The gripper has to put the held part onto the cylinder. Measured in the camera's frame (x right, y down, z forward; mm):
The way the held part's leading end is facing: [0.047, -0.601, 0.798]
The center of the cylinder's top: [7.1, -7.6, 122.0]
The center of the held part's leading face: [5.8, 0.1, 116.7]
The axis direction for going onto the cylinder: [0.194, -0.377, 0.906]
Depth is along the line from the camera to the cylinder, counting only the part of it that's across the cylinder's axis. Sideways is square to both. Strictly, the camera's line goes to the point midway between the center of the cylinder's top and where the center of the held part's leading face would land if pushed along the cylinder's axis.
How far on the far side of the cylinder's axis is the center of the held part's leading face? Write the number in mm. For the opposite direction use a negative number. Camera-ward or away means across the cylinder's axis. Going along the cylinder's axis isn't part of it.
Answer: +5
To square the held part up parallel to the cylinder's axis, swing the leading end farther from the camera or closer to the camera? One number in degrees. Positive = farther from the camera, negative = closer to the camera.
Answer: +11
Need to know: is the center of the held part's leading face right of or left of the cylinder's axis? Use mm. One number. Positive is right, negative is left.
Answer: +2
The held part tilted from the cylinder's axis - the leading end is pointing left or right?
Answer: Left
